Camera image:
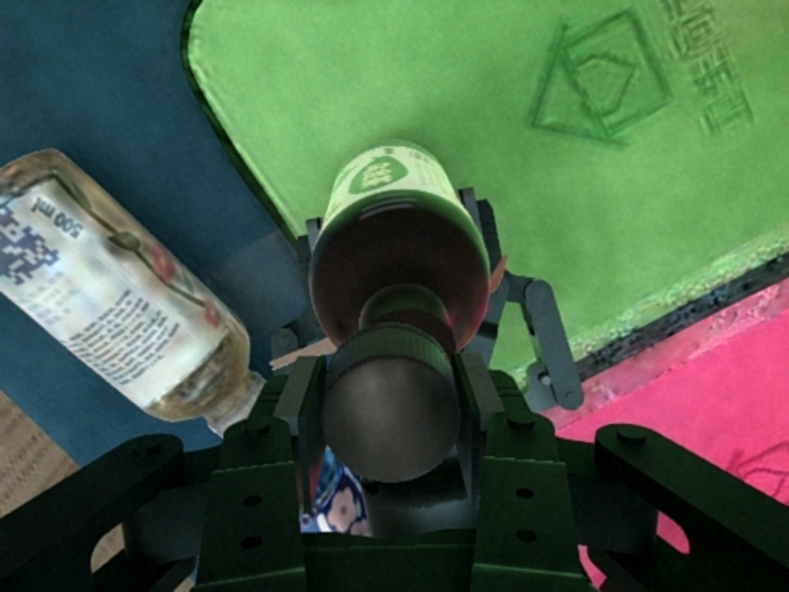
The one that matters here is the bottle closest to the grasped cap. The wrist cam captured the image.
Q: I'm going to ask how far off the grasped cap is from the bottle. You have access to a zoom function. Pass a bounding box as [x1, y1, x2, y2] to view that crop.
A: [250, 270, 510, 530]
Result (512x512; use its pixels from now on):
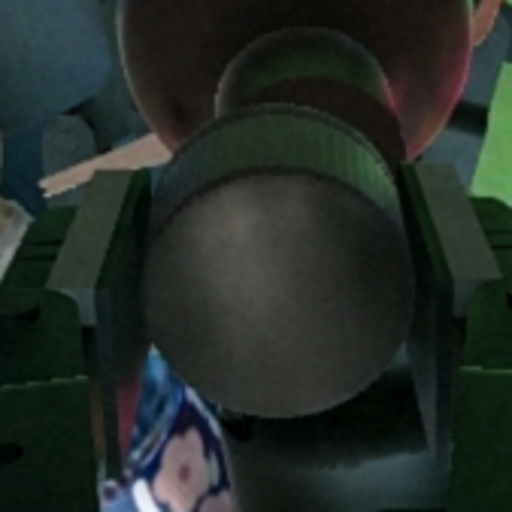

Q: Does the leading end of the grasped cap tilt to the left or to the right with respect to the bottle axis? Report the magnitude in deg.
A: 0°

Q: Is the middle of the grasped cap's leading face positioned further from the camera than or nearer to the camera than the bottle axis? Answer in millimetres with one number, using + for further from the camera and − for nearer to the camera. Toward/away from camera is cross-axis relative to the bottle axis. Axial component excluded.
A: 0.2

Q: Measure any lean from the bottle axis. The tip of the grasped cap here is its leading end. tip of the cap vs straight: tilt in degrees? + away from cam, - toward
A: +5°

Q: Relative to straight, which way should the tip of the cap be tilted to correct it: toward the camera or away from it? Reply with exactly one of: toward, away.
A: toward
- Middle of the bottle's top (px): [309, 166]
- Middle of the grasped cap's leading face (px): [276, 218]
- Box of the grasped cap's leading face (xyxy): [151, 101, 398, 328]
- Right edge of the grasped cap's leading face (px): [400, 209]
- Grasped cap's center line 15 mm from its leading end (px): [277, 270]
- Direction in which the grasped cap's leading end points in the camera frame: [-0.01, -0.28, 0.96]
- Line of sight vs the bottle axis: 27°
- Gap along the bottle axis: 14.2 mm
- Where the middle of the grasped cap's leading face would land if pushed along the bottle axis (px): [274, 169]
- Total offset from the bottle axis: 5.2 mm
